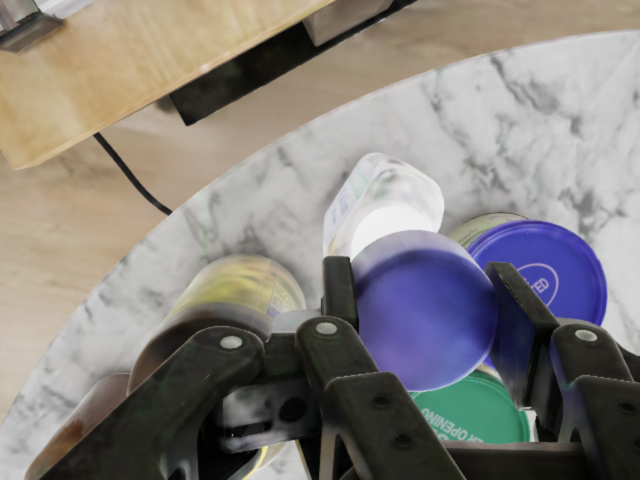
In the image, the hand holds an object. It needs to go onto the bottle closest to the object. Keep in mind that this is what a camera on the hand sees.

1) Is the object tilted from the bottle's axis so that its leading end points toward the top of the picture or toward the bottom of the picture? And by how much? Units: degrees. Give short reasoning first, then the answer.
Leading end at [410, 297]
10 mm back along its center line: [417, 312]
If it were straight, that would be at [415, 308]
The difference has a component of 4.1 px toward the bottom of the picture
At about 3.68 px/mm, that's 4.1 / 3.68 = 1.1 mm
Its rear end leans asin(1.1 / 10) = 6° that way, so its leading end points toward the top of the picture
Answer: Up, 6 degrees

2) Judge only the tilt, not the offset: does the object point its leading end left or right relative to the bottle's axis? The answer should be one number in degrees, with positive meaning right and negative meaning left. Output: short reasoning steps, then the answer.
Leading end at [410, 297]
10 mm back along its center line: [417, 312]
If it were straight, that would be at [415, 308]
The difference has a component of 1.7 px right
At about 3.85 px/mm, that's 1.7 / 3.85 = 0.4 mm
Its rear end leans asin(0.4 / 10) = 2° that way, so its leading end points left
Answer: -2

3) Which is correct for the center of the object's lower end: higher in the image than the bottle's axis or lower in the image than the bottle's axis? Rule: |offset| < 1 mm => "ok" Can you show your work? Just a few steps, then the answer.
Leading end at [410, 297], bottle at [393, 247]
Gap along the axis ≈ 94.4 mm
Pushed straight on, it lands at [378, 231]
Its miss has a component of 16.4 px toward the top of the picture
Scale that way ≈ 2.3 px/mm
Offset = 16.4 / 2.3 = 7.1 mm
Answer: Higher

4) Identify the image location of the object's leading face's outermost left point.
[338, 298]
